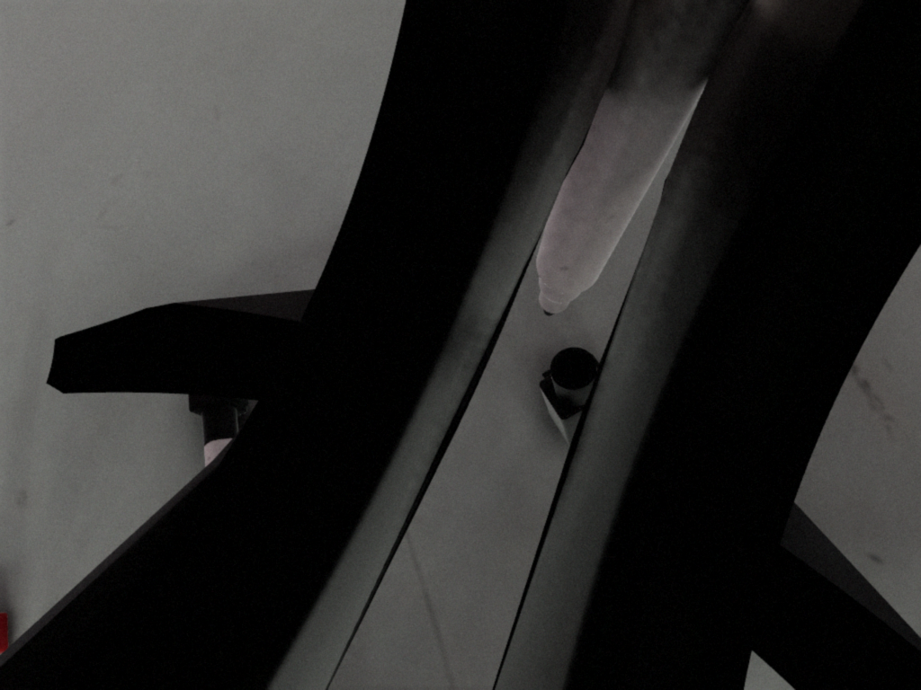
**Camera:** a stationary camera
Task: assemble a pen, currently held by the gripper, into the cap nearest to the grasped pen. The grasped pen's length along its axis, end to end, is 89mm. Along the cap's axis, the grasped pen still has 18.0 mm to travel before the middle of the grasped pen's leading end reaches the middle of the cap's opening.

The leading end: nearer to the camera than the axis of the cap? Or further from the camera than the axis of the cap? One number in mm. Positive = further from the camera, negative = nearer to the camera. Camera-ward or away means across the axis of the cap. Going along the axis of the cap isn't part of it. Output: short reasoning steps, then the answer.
Leading end at x=548, y=311, cap at x=573, y=367
Gap along the axis ≈ 18.0 mm
Pushed straight in, it lands at x=559, y=352
Its miss has a component of 17.6 px further from the camera
Scale that way ≈ 4.57 px/mm
Offset = 17.6 / 4.57 = 3.9 mm
Answer: 3.9

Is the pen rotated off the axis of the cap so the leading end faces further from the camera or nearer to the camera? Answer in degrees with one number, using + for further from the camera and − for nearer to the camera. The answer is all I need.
9

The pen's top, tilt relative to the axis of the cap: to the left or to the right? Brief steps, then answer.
Leading end at x=548, y=311
50 mm back along its center line: x=635, y=101
If it were straight, that would be at x=487, y=63
The difference has a component of 134.5 px to the right
At about 11.5 px/mm, that's 134.5 / 11.5 = 11.7 mm
Its top leans asin(11.7 / 50) = 14° that way, so its leading end points to the left
Answer: right

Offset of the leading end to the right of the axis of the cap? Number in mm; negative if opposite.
-2.1

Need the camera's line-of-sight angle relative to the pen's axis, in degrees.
23 degrees

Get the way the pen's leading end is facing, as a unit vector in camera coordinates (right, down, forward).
[0.00, 0.31, 0.95]

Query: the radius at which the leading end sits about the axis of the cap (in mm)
4.4 mm
